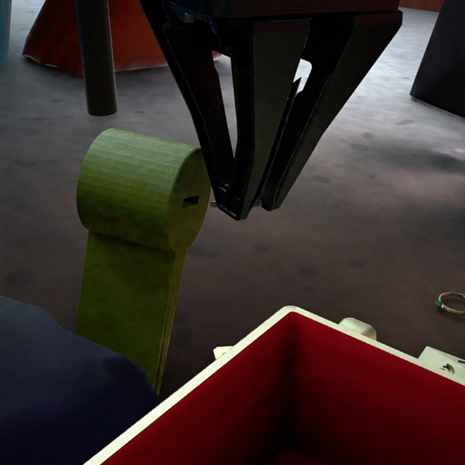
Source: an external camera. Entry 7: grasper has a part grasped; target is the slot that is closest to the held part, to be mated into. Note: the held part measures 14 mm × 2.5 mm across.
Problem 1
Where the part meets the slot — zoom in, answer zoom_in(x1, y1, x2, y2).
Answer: zoom_in(150, 120, 300, 270)
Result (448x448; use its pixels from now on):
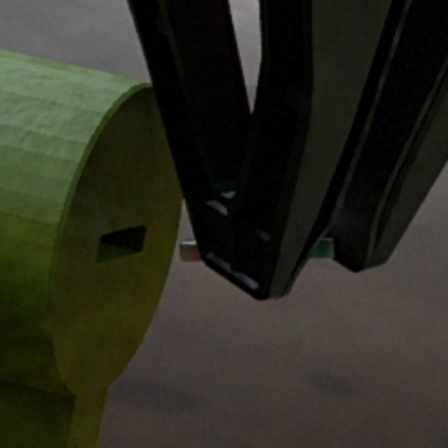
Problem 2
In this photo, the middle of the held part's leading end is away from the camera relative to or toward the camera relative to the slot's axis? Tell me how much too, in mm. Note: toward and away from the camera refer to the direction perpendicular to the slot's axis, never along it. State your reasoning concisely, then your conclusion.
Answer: Leading end at (182, 250), slot at (122, 243)
Gap along the axis ≈ 7.2 mm
Pushed straight in, it lands at (128, 236)
Its miss has a component of 5.1 px away from the camera
Scale that way ≈ 2.86 px/mm
Offset = 5.1 / 2.86 = 1.8 mm
Answer: Away, 1.8 mm
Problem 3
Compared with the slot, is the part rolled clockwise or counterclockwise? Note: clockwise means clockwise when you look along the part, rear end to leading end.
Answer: Counterclockwise
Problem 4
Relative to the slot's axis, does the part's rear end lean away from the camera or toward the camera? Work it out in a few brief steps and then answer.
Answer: If it were straight, the part would be seen about 71° from end-on
It's seen about 68° from end-on
Its rear end leans 71 - 68 = 3° toward the camera, so its leading end points away from the camera
Answer: Toward
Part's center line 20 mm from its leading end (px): (338, 246)
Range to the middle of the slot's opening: 28.5 cm
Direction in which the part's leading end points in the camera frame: [-0.93, 0.01, 0.36]
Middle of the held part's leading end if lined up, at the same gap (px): (176, 256)
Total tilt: 15 degrees
